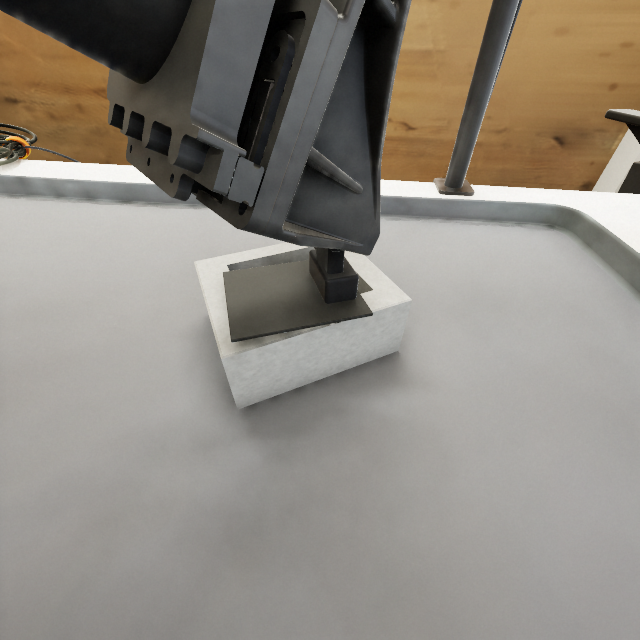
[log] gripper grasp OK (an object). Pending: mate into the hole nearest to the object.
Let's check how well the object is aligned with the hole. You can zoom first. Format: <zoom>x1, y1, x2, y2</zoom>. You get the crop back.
<zoom>120, 130, 450, 460</zoom>
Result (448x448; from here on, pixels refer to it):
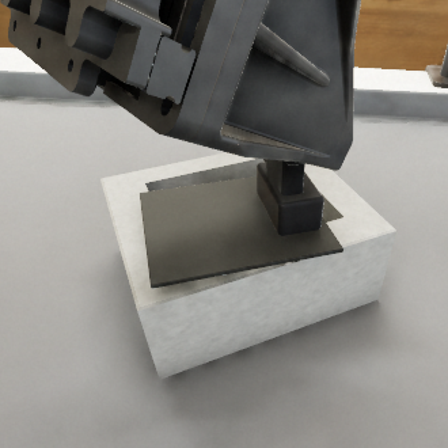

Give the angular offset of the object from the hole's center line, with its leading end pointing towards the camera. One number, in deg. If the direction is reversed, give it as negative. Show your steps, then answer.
Leading end at (233, 222)
20 mm back along its center line: (231, 179)
If it were straight, that would be at (230, 180)
The difference has a component of 0.6 px further from the camera
At about 1.42 px/mm, that's 0.6 / 1.42 = 0.4 mm
Its top leans asin(0.4 / 20) = 1° that way, so its leading end points nearer to the camera
Answer: 1

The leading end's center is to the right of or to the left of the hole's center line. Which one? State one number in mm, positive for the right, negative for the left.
-3.2

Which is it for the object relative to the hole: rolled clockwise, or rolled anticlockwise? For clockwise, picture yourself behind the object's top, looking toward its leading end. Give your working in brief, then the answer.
Across its leading end, its midline runs from (144, 236) to (314, 209)
Matched to the hole, that would run from (146, 243) to (310, 203)
So it's rolled about 8° clockwise
Answer: clockwise

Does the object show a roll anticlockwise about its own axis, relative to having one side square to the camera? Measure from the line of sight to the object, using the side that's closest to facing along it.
yes

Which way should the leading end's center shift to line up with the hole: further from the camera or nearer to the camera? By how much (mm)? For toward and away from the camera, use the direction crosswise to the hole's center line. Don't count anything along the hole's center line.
further, 20.8 mm

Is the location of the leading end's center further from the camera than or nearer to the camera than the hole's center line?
nearer
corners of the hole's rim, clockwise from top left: (145, 183), (282, 153), (344, 217), (179, 264)
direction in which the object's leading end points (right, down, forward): [-0.02, 0.75, 0.66]
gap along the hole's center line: 3.2 mm
